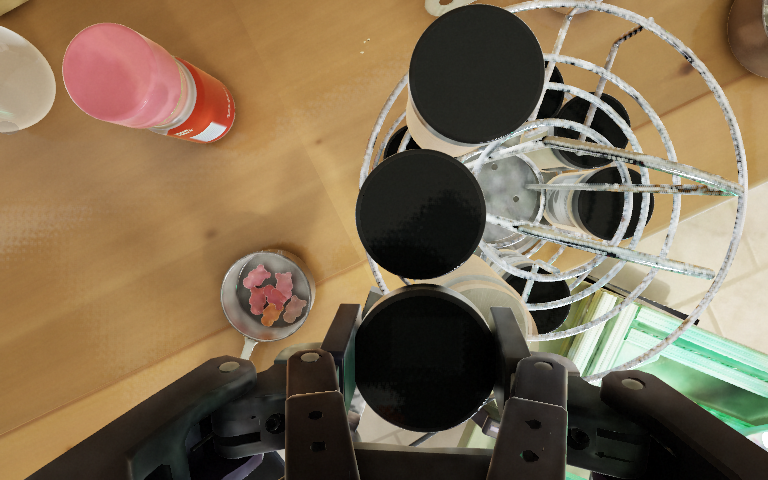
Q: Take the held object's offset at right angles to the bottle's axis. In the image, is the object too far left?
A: Yes
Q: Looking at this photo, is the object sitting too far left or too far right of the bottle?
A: It's sitting too far left.
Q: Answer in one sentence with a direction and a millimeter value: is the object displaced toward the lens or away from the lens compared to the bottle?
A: It is displaced 7 mm toward the lens.
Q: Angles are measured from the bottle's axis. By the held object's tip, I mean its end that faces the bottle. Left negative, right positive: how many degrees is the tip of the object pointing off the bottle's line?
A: 3°
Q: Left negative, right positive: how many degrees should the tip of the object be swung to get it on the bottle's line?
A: -3°
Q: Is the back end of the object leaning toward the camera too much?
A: Yes
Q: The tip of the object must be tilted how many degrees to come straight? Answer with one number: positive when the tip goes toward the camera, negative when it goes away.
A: +3°
